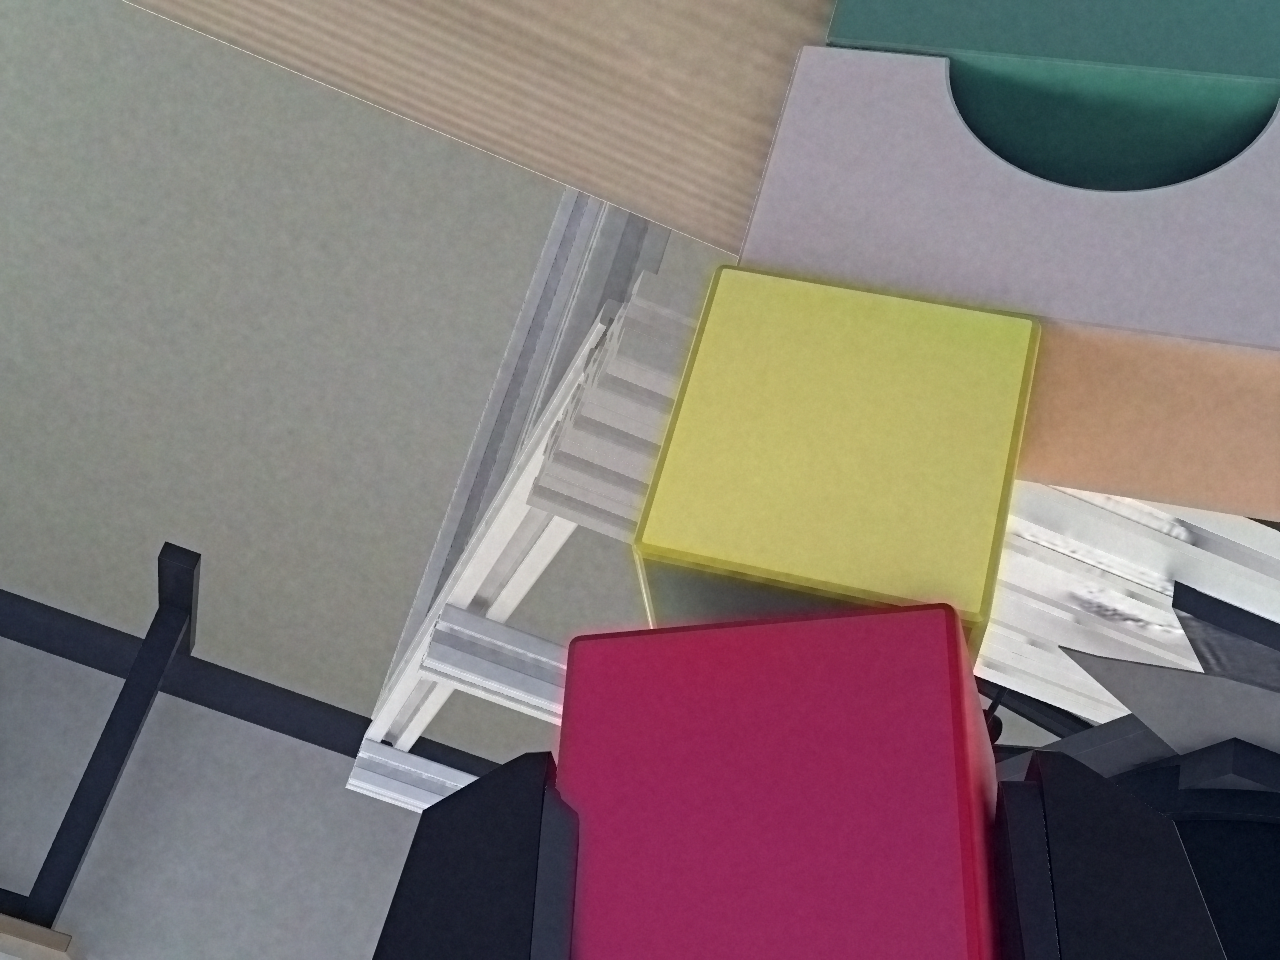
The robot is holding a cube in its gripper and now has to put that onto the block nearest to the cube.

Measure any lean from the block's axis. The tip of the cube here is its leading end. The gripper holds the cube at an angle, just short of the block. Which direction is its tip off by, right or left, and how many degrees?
Left, 12.0 degrees
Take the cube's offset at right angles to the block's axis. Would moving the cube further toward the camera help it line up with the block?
No
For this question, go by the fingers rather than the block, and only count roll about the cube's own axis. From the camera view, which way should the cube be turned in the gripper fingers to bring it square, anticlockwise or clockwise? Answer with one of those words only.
clockwise
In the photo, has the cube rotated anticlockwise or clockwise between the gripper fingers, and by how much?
It has rotated 11.9° anticlockwise between the fingers.
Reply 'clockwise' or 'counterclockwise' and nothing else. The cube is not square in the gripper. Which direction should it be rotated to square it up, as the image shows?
clockwise
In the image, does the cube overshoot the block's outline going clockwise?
No.
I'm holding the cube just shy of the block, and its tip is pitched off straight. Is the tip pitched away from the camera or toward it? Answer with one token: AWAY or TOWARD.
AWAY
